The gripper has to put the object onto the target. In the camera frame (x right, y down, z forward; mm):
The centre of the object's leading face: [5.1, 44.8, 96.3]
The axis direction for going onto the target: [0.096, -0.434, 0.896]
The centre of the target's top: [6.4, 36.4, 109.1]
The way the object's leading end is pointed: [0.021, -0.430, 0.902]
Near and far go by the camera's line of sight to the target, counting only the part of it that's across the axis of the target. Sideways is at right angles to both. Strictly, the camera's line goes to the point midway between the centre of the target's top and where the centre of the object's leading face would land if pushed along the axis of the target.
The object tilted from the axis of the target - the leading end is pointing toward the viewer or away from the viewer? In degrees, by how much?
0 degrees

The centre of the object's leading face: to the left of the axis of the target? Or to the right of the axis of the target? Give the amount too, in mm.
Right, 0.2 mm

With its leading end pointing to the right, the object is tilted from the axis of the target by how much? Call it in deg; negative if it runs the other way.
-4

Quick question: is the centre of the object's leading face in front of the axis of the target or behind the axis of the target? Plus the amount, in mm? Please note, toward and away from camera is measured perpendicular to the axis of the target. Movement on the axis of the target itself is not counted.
Behind, 2.0 mm
